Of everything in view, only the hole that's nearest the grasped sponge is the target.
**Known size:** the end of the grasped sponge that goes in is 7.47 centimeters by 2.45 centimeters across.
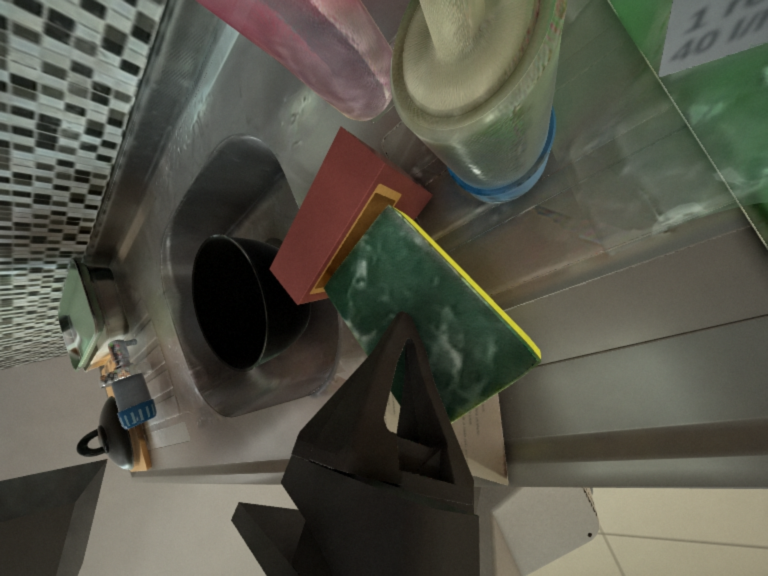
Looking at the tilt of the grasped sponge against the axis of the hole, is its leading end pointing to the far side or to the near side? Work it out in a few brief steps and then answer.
If it were straight, the grasped sponge would be seen about 64° from end-on
It's seen about 59° from end-on
Its back end leans 64 - 59 = 5° to the near side, so its leading end points to the far side
Answer: Far side
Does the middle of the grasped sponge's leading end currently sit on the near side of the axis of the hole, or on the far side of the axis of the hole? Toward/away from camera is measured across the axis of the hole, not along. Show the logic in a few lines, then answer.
Leading end at (362,251), hole at (354,246)
Gap along the axis ≈ 2.8 mm
Pushed straight in, it lands at (360,248)
Its miss has a component of 5.8 px to the far side
Scale that way ≈ 0.69 px/mm
Offset = 5.8 / 0.69 = 8.4 mm
Answer: Far side
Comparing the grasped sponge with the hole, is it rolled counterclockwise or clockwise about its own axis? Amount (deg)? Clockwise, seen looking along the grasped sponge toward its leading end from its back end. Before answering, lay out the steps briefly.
Across its leading end, its midline runs from (333,287) to (396,208)
Matched to the hole, that would run from (336,287) to (394,207)
So it's rolled about 4° clockwise
Answer: 4° clockwise
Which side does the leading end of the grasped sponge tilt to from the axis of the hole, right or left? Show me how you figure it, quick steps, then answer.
Leading end at (362,251)
50 mm back along its center line: (406,305)
If it were straight, that would be at (412,302)
The difference has a component of 6.3 px left
At about 1.6 px/mm, that's 6.3 / 1.6 = 3.9 mm
Its back end leans asin(3.9 / 50) = 4° that way, so its leading end points right
Answer: Right
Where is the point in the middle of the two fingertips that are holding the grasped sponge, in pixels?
(410,317)
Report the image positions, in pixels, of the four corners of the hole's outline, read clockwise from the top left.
(375,192), (396,200), (338,284), (314,288)
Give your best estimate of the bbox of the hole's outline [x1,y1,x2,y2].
[314, 192, 396, 288]
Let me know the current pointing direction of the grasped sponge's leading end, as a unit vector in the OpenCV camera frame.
[-0.58, -0.73, 0.37]
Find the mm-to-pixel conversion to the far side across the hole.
0.7
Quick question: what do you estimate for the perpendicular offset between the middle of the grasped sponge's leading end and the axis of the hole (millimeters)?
8.7
